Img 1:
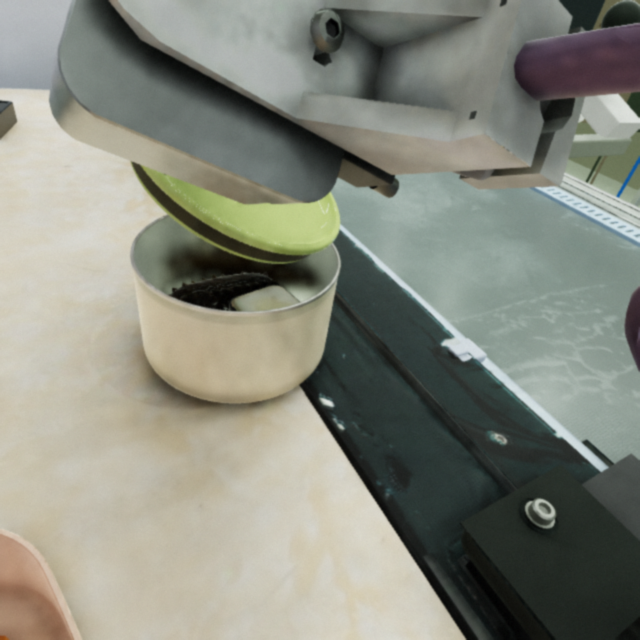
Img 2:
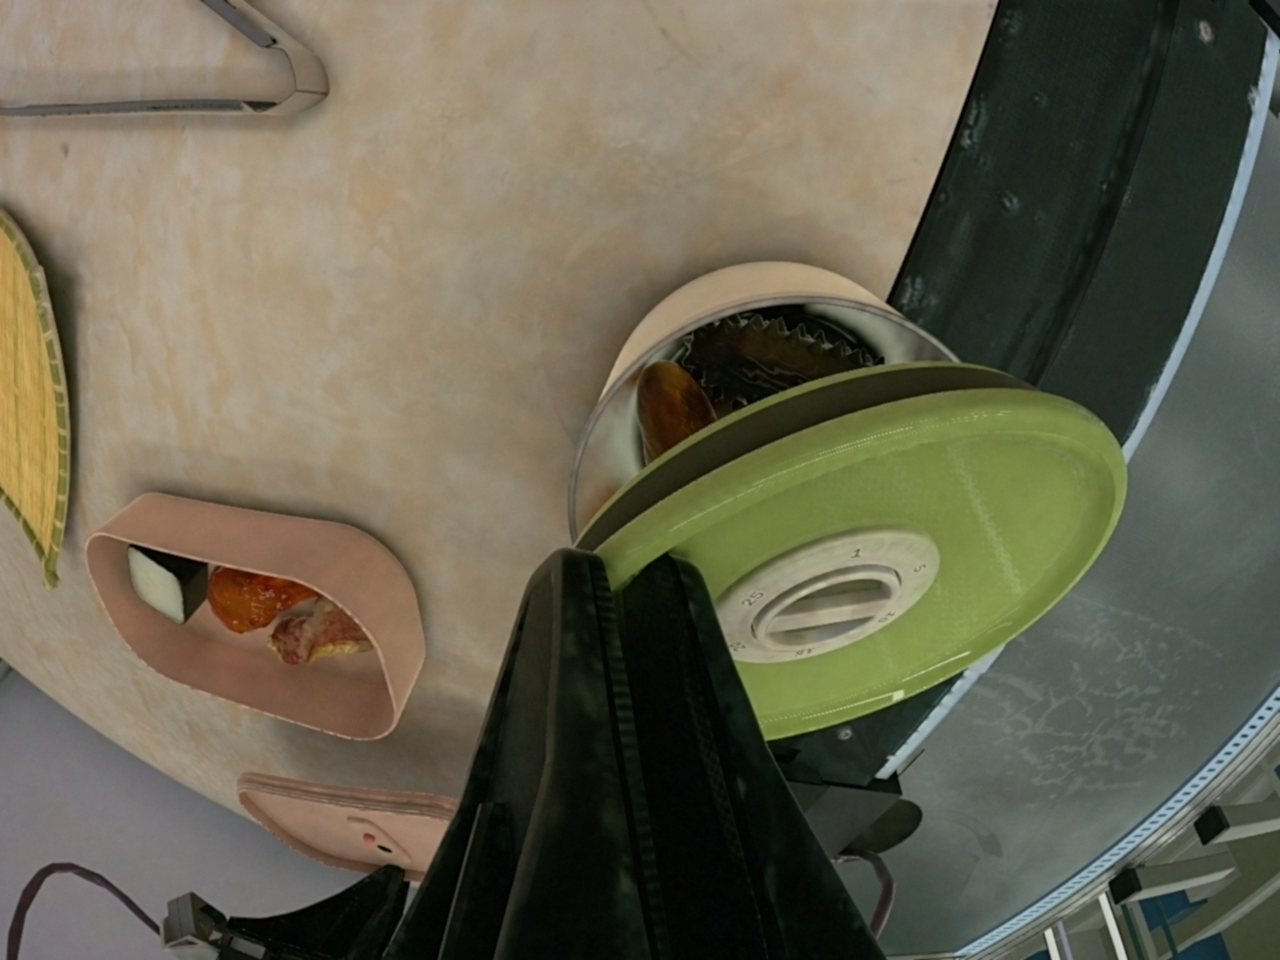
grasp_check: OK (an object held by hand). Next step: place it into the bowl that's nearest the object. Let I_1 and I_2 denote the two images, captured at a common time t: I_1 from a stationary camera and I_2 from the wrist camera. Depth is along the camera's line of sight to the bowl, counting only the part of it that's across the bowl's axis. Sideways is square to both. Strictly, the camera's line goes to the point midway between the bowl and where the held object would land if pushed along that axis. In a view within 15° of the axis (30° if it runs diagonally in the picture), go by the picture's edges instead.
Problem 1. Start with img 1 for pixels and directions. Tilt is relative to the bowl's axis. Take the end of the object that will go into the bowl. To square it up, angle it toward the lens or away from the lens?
Toward the lens
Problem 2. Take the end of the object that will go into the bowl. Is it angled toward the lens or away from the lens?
Away from the lens
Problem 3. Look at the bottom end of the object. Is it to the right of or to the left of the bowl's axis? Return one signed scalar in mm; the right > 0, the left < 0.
-5.0
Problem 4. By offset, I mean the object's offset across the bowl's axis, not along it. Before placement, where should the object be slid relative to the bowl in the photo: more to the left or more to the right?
It should be slid more to the right.
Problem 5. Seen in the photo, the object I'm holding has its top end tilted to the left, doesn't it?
No
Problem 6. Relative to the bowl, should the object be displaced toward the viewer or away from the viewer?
Toward the viewer
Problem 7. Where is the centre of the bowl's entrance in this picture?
[239, 251]
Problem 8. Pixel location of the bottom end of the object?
[232, 189]
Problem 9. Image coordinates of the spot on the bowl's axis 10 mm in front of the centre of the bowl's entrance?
[240, 235]
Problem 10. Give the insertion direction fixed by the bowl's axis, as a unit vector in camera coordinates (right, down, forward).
[-0.15, 0.78, 0.61]
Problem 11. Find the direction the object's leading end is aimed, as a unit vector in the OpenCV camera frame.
[-0.54, 0.61, 0.58]
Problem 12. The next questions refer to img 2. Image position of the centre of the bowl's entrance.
[794, 524]
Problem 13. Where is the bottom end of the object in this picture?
[829, 573]
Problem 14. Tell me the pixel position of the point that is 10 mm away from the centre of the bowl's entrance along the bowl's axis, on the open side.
[800, 547]
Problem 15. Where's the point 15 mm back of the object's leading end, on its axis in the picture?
[854, 639]
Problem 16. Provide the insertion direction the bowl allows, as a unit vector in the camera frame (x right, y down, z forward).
[0.08, -0.47, 0.88]
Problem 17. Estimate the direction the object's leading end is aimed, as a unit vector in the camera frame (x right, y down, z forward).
[-0.15, -0.75, 0.64]
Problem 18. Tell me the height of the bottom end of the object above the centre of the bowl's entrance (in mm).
32.6 mm
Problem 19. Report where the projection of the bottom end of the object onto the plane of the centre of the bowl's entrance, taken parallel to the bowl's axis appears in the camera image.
[804, 492]
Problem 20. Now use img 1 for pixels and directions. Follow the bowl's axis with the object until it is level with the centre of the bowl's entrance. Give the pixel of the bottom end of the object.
[230, 243]
